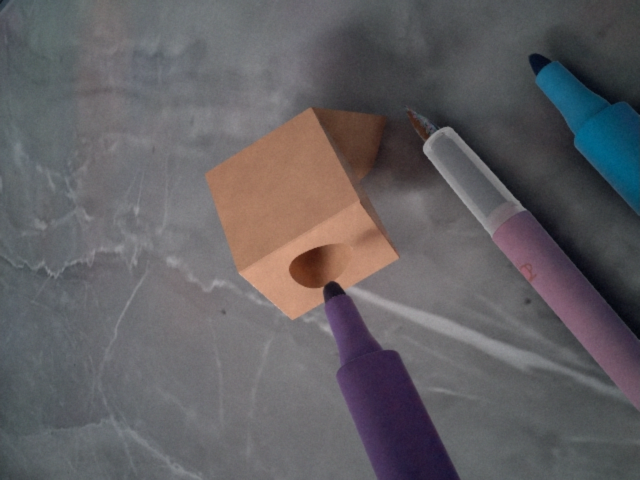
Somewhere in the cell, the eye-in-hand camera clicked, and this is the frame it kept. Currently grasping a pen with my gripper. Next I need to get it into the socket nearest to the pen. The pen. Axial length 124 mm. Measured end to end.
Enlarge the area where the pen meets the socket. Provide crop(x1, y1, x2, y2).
crop(170, 120, 530, 480)
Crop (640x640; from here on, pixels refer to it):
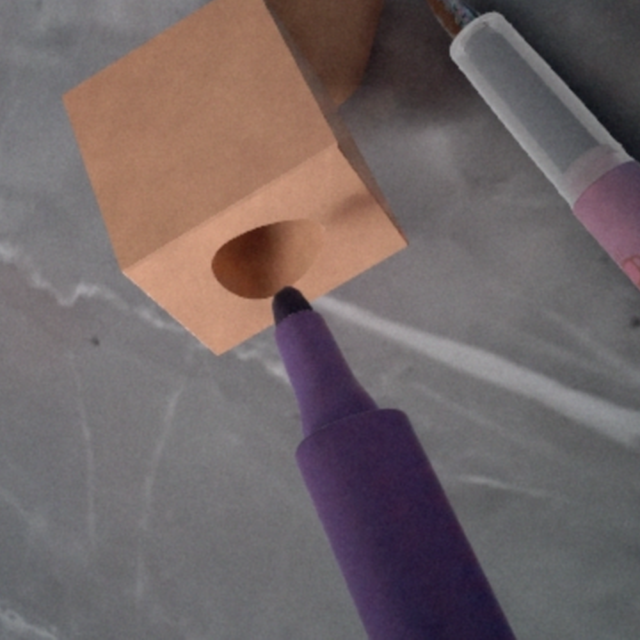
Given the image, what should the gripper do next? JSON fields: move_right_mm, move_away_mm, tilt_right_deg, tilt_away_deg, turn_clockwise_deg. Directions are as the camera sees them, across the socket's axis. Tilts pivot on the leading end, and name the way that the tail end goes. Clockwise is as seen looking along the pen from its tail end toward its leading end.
{"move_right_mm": -0.2, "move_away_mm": 5.3, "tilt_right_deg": 0, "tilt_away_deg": 0, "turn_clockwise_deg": 0}
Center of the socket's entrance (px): (269, 259)
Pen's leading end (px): (283, 286)
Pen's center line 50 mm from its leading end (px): (428, 611)
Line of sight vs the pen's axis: 55 degrees
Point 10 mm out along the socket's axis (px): (292, 311)
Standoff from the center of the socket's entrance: 0.92 cm
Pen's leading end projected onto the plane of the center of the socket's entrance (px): (261, 238)
